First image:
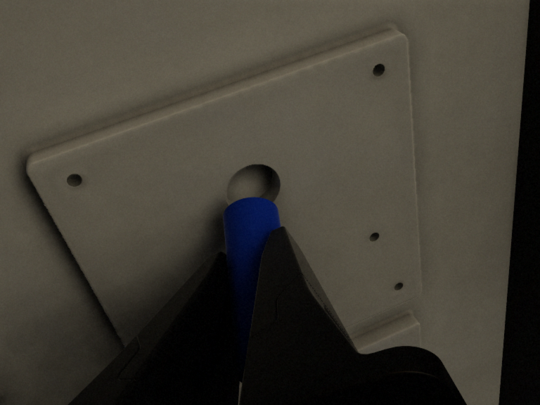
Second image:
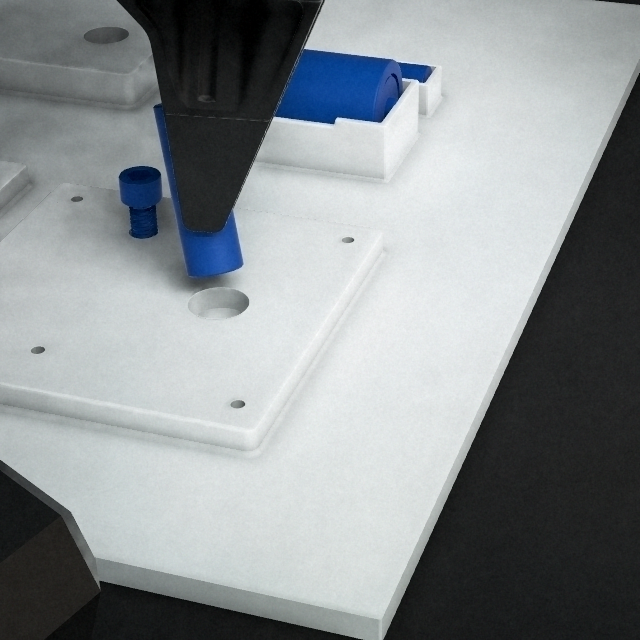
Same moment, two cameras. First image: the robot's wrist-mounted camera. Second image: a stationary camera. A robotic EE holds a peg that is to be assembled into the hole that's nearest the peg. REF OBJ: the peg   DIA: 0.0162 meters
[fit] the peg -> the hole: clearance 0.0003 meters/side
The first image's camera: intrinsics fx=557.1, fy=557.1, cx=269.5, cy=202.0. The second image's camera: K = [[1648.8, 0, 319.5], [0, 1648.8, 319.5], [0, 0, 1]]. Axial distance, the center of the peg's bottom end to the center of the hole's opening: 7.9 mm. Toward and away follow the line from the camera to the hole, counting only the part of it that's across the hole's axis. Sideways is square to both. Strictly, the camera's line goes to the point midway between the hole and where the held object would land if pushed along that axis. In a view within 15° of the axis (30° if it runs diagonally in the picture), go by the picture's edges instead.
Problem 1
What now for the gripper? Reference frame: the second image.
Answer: Swing the peg's back end 8 degrees right and 21 degrees toward the camera, pivoting on its leading end. Move the peg 4.4 mm toward the camera. Then guide it straight in.
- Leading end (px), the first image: (250, 213)
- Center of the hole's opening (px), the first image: (253, 190)
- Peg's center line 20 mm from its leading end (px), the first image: (258, 272)
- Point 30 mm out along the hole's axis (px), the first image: (289, 247)
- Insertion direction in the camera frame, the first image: [-0.34, -0.51, 0.79]
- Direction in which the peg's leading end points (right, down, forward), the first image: [-0.12, -0.78, 0.62]
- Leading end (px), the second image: (215, 270)
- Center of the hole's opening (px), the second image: (218, 302)
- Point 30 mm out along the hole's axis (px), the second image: (212, 208)
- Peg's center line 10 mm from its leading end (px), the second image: (209, 236)
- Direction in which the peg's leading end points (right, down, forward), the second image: [0.18, 0.96, 0.20]
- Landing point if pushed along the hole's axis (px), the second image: (217, 294)
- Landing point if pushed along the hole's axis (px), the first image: (242, 199)
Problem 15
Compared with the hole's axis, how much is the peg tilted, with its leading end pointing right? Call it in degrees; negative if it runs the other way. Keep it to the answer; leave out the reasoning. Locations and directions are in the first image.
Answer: 18
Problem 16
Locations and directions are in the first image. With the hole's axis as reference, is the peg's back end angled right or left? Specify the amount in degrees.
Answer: Left, 18 degrees
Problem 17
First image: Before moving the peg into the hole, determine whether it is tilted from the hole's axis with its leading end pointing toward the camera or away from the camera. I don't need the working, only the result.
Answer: Toward
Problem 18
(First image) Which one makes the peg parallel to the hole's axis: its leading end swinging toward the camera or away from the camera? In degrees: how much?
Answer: Away, 12 degrees
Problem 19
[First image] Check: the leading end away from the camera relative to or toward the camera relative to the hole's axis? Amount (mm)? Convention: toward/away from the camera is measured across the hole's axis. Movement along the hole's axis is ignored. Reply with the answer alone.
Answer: Away, 1.0 mm
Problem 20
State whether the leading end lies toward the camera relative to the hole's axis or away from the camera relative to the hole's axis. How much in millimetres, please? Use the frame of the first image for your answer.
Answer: Away, 1.0 mm
